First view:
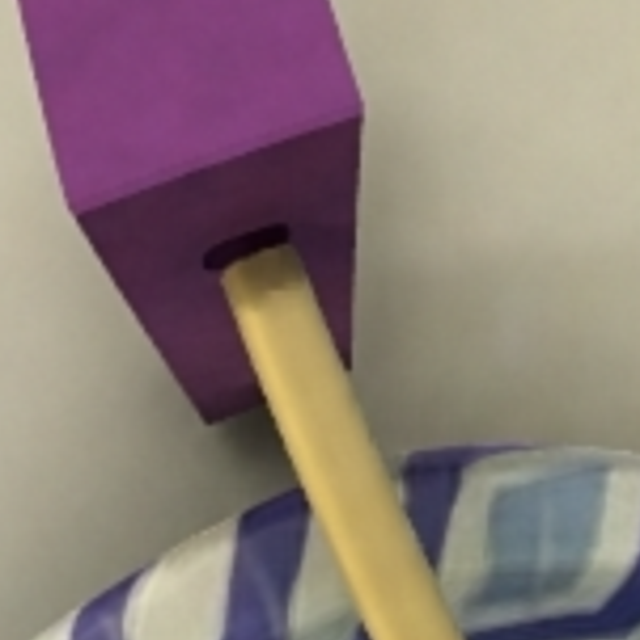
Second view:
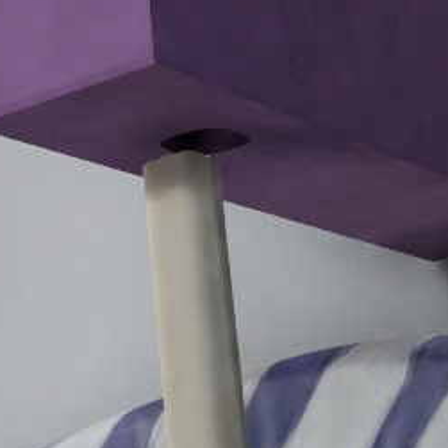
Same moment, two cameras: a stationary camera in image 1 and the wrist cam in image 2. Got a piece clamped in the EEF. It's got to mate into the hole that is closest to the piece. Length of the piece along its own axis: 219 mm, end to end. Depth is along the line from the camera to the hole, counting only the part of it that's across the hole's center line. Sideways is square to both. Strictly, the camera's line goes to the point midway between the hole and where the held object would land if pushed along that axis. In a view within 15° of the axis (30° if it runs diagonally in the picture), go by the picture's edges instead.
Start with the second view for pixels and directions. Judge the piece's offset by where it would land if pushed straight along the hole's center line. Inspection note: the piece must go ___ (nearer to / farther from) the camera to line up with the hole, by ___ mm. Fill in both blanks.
Farther from, 3.3 mm

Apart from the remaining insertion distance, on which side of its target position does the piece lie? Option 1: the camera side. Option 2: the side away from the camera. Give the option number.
1

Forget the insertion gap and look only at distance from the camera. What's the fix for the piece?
Move it away from the camera.

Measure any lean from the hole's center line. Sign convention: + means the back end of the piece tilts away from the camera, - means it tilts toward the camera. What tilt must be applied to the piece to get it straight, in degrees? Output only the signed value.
+3

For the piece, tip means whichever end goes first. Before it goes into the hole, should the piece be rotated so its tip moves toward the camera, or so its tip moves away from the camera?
It should be rotated so its tip moves toward the camera.

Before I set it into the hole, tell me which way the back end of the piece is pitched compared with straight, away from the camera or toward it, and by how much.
Toward the camera by 3°

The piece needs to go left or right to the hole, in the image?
Right
